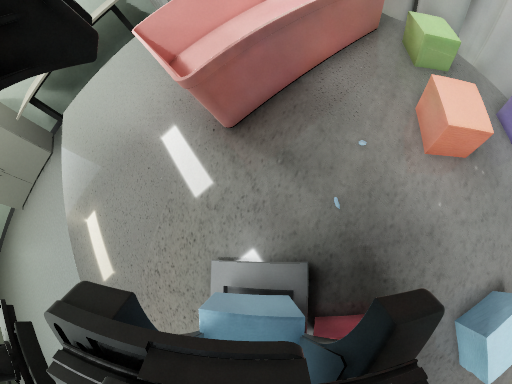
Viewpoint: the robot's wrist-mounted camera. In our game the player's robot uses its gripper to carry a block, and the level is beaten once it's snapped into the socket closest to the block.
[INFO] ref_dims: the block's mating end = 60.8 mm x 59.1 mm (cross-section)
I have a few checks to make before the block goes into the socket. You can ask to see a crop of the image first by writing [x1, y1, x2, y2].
[190, 234, 340, 384]
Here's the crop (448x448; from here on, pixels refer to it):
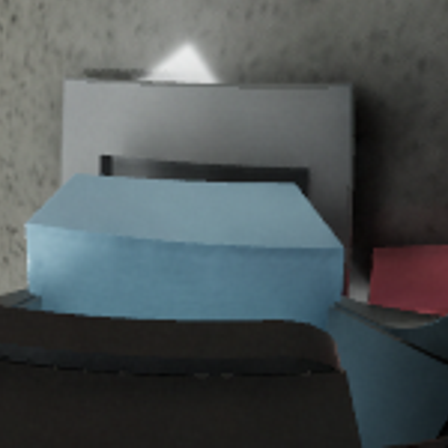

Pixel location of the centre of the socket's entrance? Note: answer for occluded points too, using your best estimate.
(198, 261)

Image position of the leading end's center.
(181, 278)

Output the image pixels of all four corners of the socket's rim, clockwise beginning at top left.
(100, 154), (309, 165), (302, 362), (98, 337)

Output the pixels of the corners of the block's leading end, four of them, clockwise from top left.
(75, 172), (295, 181), (284, 369), (71, 361)

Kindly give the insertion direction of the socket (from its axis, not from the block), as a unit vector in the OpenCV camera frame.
[0.27, 0.28, 0.92]

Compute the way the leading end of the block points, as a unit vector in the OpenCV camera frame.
[-0.01, 0.27, 0.96]

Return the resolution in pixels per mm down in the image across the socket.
3.0

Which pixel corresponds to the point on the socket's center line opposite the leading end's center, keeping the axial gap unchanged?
(179, 279)

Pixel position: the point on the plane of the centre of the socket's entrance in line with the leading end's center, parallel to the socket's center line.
(199, 260)

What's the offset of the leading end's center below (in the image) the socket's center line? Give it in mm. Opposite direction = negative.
0

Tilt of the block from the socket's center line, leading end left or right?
Left

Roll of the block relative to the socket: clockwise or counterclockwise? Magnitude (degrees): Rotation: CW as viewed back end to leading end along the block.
Clockwise, 1°
